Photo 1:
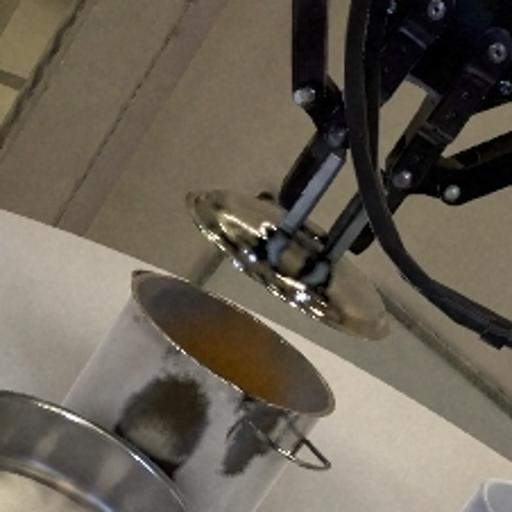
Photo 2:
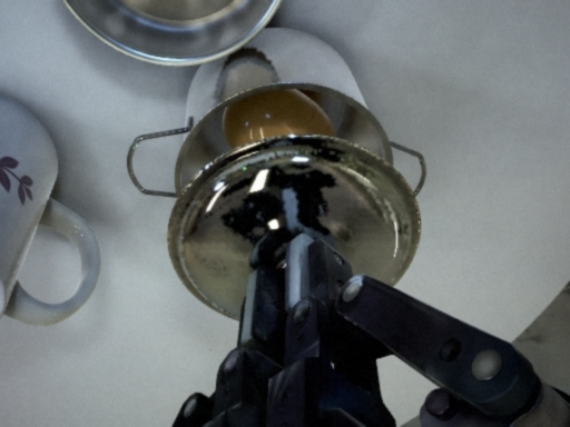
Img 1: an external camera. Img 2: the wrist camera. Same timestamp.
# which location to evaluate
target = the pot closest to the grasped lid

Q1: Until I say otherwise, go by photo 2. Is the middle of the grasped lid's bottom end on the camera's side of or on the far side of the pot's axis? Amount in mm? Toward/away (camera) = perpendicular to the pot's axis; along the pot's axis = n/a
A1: 0.2 mm to the far side
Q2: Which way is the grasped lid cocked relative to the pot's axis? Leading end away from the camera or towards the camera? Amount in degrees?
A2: 1° away
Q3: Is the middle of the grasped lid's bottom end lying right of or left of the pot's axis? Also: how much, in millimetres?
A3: 0.4 mm left
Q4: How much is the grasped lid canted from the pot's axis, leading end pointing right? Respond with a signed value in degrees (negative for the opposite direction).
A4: 2
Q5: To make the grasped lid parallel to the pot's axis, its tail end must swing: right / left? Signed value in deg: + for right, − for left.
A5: 2
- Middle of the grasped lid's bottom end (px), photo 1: (290, 264)
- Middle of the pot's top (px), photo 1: (236, 342)
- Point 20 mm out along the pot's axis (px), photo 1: (263, 302)
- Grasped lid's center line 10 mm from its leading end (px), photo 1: (304, 244)
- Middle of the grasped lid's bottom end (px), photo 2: (295, 244)
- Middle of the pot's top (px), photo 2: (285, 183)
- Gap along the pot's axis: 39.0 mm
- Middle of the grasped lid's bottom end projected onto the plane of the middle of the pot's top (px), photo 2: (285, 184)
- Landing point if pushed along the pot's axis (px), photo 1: (237, 343)
